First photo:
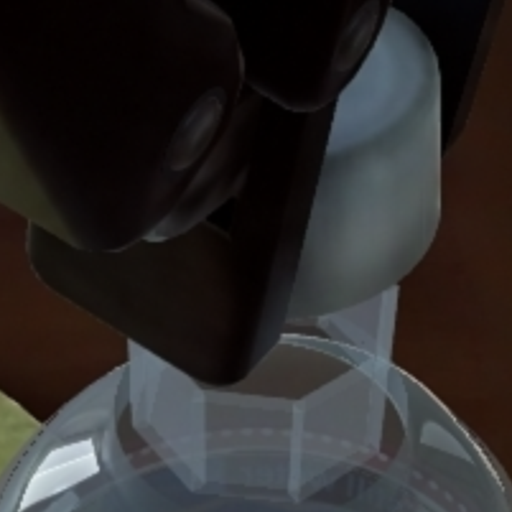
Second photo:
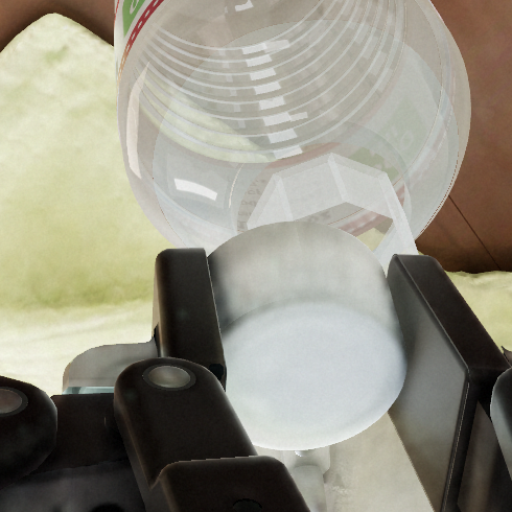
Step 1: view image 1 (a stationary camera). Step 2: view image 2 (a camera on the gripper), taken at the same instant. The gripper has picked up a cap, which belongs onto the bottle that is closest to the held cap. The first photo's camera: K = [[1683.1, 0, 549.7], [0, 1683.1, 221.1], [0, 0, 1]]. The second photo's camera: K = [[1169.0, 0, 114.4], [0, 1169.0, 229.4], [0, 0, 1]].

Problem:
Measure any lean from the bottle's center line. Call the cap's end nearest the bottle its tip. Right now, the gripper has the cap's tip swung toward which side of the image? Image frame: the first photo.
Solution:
Right
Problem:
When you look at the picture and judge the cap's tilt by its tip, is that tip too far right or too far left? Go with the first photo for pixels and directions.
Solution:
The tip is too far right.
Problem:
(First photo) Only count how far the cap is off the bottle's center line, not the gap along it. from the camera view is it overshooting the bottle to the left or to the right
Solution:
to the right
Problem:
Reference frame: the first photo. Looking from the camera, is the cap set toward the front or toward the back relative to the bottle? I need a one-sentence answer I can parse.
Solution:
It is set toward the back.
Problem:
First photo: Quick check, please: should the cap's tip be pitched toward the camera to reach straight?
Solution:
No
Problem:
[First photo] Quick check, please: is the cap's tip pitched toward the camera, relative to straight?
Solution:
Yes
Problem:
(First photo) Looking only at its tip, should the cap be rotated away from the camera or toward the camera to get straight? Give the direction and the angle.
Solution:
Away from the camera, 2.4°
